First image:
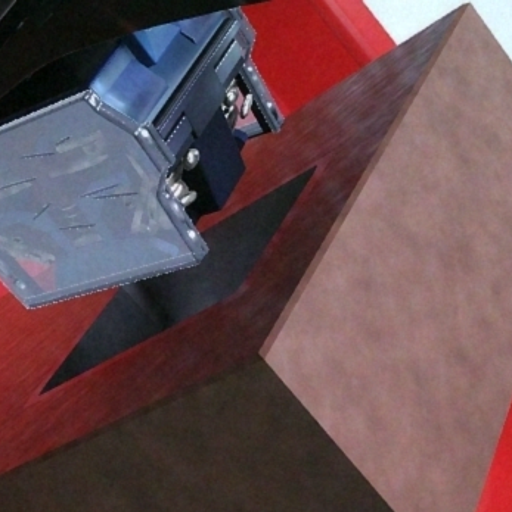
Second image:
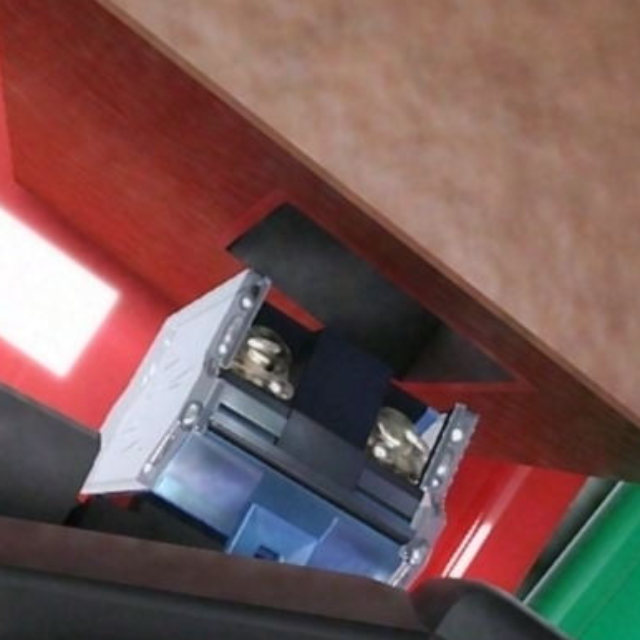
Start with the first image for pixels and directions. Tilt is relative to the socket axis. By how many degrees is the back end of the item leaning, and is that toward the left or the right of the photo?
3°, toward the right.
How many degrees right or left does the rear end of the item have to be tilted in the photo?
3° left.
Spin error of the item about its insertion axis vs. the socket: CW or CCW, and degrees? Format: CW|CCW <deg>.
CW 4
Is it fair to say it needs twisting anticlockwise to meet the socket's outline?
Yes
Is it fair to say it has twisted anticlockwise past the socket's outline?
No
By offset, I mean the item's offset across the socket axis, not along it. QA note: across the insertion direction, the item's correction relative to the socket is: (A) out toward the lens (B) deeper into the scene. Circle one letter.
B
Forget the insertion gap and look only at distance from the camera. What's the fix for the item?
Move it away from the camera.
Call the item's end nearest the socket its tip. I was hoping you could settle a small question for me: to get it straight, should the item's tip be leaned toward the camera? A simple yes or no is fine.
Yes
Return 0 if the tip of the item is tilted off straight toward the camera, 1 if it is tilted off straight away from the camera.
1
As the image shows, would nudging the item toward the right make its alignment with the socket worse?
Yes
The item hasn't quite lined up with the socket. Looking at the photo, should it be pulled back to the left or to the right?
It should be pulled back to the left.
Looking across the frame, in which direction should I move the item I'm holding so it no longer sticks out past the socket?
To the left.
